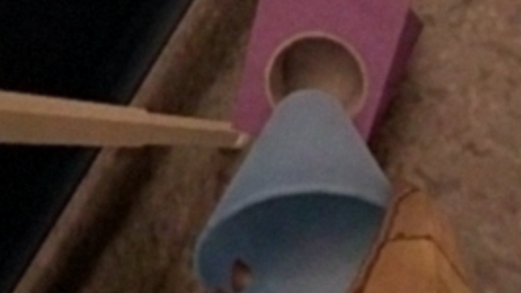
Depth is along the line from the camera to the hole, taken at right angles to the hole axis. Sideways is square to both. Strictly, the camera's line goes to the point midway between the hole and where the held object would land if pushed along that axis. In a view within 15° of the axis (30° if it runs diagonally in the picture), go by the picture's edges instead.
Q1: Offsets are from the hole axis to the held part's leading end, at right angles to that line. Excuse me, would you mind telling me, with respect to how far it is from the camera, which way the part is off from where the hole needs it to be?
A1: Too far from the camera
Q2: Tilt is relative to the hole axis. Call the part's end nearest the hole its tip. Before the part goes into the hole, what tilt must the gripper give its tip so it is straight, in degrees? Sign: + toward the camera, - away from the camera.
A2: -13°
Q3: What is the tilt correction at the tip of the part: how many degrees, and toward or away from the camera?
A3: 13° away from the camera
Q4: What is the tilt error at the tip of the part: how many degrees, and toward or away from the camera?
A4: 13° toward the camera
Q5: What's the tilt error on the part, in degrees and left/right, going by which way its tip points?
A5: 14° left
